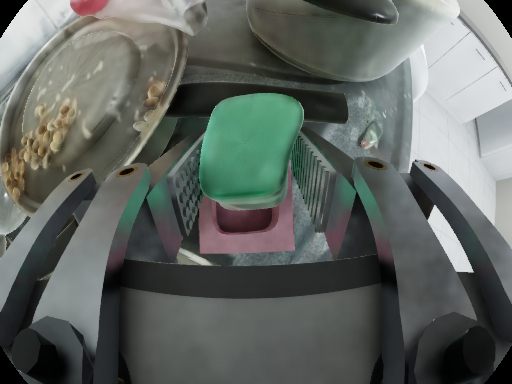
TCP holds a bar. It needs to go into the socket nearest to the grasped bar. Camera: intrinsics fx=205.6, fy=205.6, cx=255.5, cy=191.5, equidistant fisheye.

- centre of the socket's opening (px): (246, 194)
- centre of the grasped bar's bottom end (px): (252, 168)
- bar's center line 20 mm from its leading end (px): (251, 158)
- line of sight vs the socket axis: 8°
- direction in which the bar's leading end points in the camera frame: [-0.01, 0.11, 0.99]
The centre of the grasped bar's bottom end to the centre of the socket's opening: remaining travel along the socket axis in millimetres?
Hard to tell when looking along the axis: about 9 to 23 mm. A look from the side would settle it.
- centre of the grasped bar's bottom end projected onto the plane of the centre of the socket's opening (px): (250, 176)
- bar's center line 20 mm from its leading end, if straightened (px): (255, 157)
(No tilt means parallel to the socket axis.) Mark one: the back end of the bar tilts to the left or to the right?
left
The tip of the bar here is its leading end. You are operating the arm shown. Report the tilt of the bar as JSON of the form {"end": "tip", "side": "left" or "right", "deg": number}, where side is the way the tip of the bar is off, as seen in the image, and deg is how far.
{"end": "tip", "side": "right", "deg": 5}
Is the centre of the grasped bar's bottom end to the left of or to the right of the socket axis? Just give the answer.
right
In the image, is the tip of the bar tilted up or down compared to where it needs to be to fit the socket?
up
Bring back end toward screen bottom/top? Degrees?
Toward screen top, 2°
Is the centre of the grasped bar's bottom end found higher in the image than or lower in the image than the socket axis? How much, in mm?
13 mm higher
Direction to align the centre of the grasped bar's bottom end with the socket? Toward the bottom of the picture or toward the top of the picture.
down
